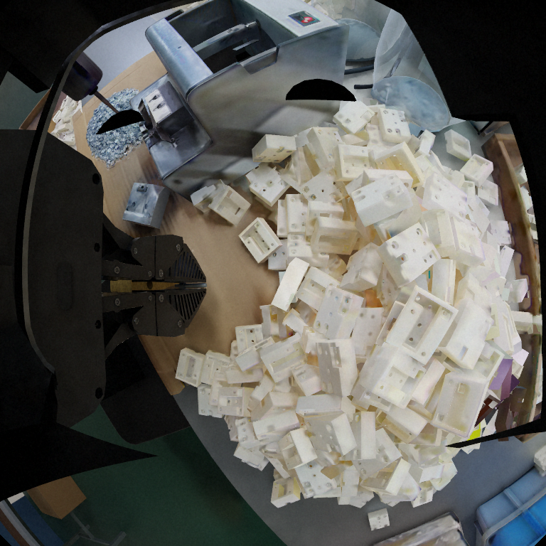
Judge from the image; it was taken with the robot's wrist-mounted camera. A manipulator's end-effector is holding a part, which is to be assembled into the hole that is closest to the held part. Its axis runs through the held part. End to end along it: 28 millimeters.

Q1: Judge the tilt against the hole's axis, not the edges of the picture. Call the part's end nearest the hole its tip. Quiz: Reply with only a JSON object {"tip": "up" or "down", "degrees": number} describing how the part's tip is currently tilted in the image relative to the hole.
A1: {"tip": "up", "degrees": 6}
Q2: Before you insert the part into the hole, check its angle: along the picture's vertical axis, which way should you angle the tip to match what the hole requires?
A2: Down
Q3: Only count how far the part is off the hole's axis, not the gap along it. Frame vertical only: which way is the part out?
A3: Toward the bottom
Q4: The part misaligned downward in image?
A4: Yes
